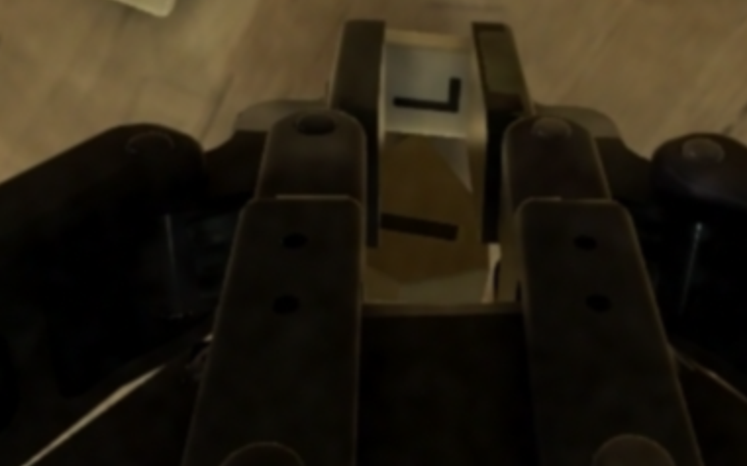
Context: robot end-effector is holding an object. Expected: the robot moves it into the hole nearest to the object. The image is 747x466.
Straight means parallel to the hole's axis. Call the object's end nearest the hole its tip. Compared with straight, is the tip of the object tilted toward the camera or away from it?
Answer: The tip is tilted 11° away from the camera.

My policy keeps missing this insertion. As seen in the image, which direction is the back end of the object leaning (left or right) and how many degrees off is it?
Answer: Left, 8 degrees

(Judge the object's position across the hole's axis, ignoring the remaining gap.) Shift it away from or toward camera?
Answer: Away

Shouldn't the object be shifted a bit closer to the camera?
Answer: No

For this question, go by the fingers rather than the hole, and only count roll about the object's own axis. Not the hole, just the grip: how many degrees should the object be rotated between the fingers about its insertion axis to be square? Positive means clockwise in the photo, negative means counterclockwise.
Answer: -7°
